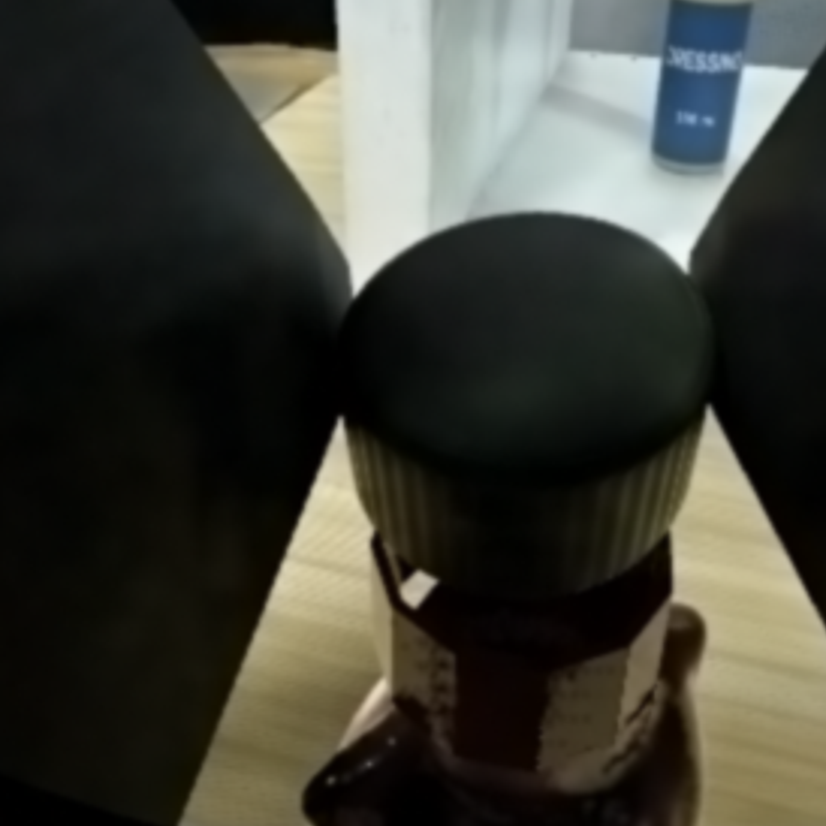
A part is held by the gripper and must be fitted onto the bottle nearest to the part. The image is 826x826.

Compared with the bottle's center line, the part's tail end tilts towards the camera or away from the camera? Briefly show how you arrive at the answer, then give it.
Lower end at [521, 436]
20 mm back along its center line: [519, 317]
If it were straight, that would be at [531, 283]
The difference has a component of 27.6 px towards the camera
At about 5.06 px/mm, that's 27.6 / 5.06 = 5.5 mm
Its tail end leans asin(5.5 / 20) = 16° that way, so its lower end points away from the camera
So: Towards
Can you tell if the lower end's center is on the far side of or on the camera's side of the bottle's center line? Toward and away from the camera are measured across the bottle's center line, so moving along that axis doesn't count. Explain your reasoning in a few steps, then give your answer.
Lower end at [521, 436], bottle at [521, 536]
Gap along the axis ≈ 9.3 mm
Pushed straight on, it lands at [517, 499]
Its miss has a component of 36.4 px away from the camera
Scale that way ≈ 6.35 px/mm
Offset = 36.4 / 6.35 = 5.7 mm
So: Far side
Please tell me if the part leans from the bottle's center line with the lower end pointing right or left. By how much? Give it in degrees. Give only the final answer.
Right, 3°
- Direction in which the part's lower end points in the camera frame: [0.05, 0.74, 0.67]
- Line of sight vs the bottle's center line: 45°
